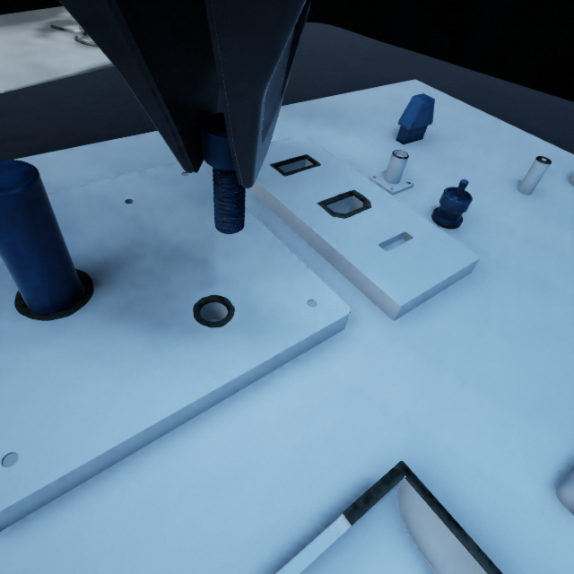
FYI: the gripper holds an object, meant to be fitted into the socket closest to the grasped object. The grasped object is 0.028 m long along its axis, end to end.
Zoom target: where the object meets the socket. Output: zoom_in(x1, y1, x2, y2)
zoom_in(60, 70, 370, 380)
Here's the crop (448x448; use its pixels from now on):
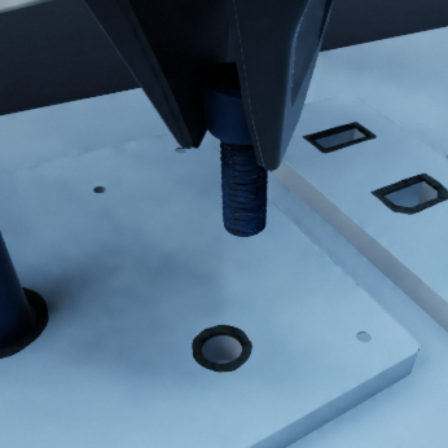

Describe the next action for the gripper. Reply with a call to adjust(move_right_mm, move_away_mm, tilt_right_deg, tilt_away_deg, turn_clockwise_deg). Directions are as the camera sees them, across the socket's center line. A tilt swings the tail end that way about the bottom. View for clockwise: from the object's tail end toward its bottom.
adjust(-4.9, -4.4, 0, 1, 0)
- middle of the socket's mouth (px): [221, 347]
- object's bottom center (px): [244, 223]
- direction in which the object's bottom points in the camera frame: [-0.10, 0.68, 0.73]

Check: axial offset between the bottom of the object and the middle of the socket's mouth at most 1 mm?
no
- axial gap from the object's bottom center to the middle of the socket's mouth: 30.9 mm
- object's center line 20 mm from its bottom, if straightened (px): [245, 125]
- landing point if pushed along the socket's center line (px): [243, 332]
